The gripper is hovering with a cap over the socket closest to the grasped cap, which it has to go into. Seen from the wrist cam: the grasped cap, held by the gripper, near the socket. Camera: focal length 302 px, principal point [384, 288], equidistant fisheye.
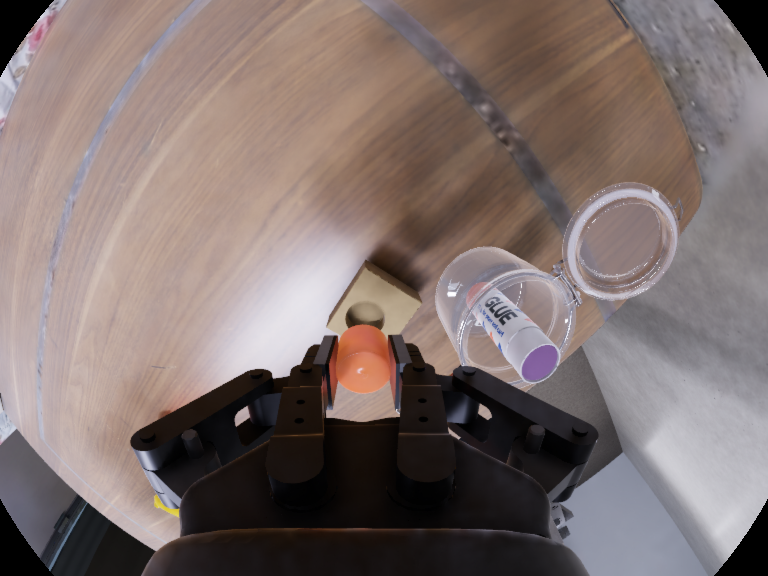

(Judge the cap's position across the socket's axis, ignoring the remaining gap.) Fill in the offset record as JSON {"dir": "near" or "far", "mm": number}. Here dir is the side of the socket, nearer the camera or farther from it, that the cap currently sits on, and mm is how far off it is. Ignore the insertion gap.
{"dir": "near", "mm": 8}
